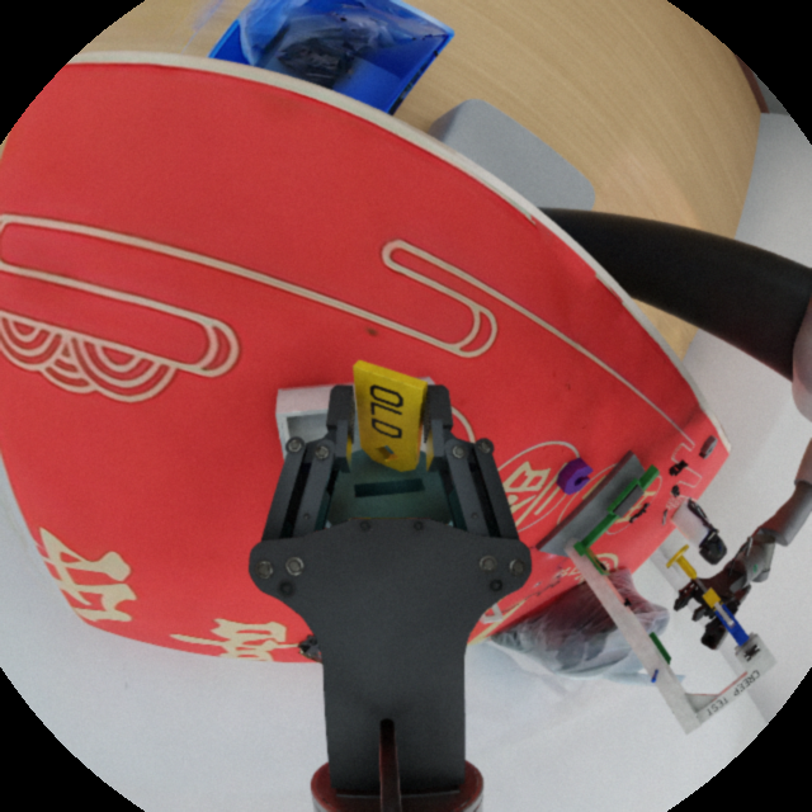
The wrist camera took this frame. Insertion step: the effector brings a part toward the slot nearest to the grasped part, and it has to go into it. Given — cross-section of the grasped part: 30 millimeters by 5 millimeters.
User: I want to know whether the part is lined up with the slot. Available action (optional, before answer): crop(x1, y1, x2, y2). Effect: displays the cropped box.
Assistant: crop(280, 340, 510, 570)
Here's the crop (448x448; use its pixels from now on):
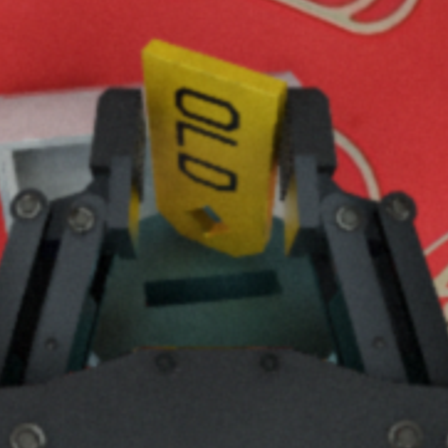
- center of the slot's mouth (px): [212, 288]
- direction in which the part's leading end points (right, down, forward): [-0.04, 0.70, 0.71]
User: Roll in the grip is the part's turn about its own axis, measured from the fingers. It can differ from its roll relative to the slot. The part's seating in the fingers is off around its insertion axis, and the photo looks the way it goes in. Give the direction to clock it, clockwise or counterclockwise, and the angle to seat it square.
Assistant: counterclockwise, 26.9°
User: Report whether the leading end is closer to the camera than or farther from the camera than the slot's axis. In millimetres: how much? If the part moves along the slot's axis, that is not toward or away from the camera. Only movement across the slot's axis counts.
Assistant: 13.9 mm farther
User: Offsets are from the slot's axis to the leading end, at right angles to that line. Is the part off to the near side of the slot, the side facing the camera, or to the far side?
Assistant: far
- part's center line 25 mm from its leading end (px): [212, 178]
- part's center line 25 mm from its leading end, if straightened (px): [212, 160]
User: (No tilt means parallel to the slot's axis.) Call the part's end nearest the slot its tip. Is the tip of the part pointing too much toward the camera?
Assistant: No
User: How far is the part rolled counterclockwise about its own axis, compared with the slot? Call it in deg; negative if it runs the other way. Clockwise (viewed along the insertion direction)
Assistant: -34.7
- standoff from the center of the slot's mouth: 4.3 mm
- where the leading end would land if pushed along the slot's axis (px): [212, 251]
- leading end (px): [212, 239]
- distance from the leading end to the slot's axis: 13.9 mm
